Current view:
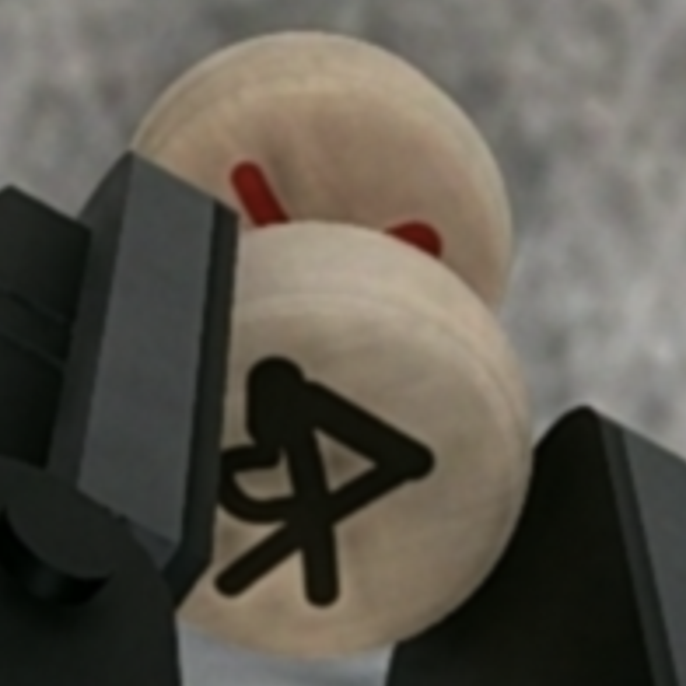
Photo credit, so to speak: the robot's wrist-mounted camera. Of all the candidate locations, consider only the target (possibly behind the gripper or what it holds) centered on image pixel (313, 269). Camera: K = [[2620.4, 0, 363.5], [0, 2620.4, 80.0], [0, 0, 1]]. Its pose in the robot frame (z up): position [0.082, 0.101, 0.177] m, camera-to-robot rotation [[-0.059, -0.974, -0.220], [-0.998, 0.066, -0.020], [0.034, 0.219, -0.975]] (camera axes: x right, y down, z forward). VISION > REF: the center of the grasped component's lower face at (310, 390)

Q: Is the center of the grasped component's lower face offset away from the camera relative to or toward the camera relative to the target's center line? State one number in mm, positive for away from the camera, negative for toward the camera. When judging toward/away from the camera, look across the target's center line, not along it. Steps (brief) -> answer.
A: Leading end at (310, 390), target at (313, 269)
Gap along the axis ≈ 6.8 mm
Pushed straight on, it lands at (309, 354)
Its miss has a component of 84.2 px away from the camera
Scale that way ≈ 15.55 px/mm
Offset = 84.2 / 15.55 = 5.4 mm
=> 5.4
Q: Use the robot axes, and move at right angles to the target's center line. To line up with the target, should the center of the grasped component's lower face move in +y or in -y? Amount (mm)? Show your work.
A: Move right ≈ 0.5 mm, along [-0.02, -1.00, 0.00]
Move away from the camera ≈ -5.4 mm, along [-1.00, 0.02, 0.00]
y: 0.5 × -1.0 + -5.4 × 0.02 = -0.6 mm
=> -y, 0.6 mm
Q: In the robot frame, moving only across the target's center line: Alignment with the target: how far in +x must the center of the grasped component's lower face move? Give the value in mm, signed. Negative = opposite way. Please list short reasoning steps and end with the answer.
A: Move right ≈ 0.5 mm, along [-0.02, -1.00, 0.00]
Move away from the camera ≈ -5.4 mm, along [-1.00, 0.02, 0.00]
x: 0.5 × -0.02 + -5.4 × -1.0 = 5.4 mm
=> 5.4
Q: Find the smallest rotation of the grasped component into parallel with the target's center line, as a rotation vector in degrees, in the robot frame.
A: [1, 11, 0]
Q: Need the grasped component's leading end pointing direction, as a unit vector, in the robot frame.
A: [0.19, -0.02, -0.98]
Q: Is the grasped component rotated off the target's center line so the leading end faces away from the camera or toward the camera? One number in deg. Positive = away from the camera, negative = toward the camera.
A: -11
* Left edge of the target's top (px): (121, 279)
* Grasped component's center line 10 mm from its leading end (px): (311, 481)
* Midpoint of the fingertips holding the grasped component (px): (315, 492)
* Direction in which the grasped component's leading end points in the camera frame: [-0.02, -0.40, 0.92]
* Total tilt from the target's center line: 11 degrees
